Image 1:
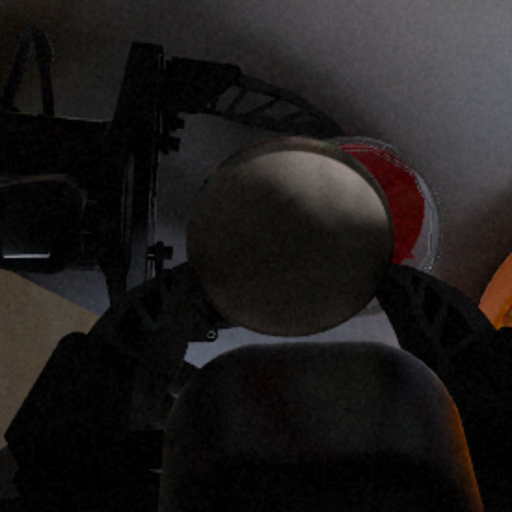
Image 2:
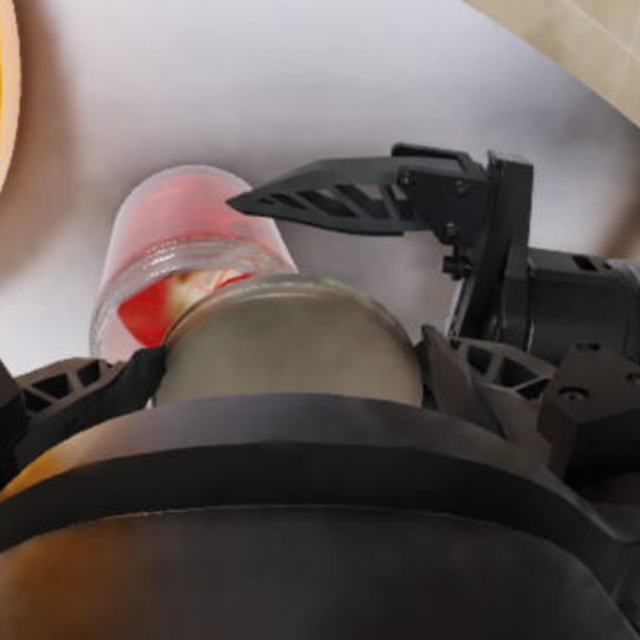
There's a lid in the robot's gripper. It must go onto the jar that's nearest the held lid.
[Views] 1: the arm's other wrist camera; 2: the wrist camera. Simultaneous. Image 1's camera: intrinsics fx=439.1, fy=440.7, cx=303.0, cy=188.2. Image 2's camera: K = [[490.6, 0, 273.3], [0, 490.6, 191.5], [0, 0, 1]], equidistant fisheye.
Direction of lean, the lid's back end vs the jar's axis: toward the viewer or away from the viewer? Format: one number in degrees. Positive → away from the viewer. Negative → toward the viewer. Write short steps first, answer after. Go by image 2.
If it were straight, the lid would be seen about 47° from end-on
It's seen about 36° from end-on
Its back end leans 47 - 36 = 11° toward the viewer, so its leading end points away from the viewer
Answer: -11
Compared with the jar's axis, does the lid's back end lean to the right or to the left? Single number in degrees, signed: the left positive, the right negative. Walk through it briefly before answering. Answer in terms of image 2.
Leading end at (286, 395)
10 mm back along its center line: (286, 414)
If it were straight, that would be at (293, 417)
The difference has a component of 6.4 px to the left
At about 3.31 px/mm, that's 6.4 / 3.31 = 1.9 mm
Its back end leans asin(1.9 / 10) = 11° that way, so its leading end points to the right
Answer: 11
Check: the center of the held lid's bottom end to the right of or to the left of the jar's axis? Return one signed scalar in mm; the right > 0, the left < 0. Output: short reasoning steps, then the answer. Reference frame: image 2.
Leading end at (286, 395), jar at (209, 365)
Gap along the axis ≈ 19.3 mm
Pushed straight on, it lands at (274, 357)
Its miss has a component of 65.7 px to the right
Scale that way ≈ 2.89 px/mm
Offset = 65.7 / 2.89 = 22.7 mm
Answer: 22.7
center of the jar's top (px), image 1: (348, 231)
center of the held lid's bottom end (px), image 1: (291, 238)
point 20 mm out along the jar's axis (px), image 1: (345, 242)
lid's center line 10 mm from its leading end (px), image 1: (291, 248)
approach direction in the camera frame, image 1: [0.16, -0.12, 0.98]
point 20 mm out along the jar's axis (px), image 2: (214, 405)
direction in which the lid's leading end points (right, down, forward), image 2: [0.02, -0.21, 0.98]
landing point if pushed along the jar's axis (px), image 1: (299, 228)
